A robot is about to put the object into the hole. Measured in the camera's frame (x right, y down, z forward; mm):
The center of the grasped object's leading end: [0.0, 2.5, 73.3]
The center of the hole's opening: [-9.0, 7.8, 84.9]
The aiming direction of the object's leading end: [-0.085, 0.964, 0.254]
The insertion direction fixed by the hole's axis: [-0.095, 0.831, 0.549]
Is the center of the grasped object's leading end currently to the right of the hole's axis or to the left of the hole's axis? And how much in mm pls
8 mm right

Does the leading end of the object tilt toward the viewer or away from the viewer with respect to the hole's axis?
toward

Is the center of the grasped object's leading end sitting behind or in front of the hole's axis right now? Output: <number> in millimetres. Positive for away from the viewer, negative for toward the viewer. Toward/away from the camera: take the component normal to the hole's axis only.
-7
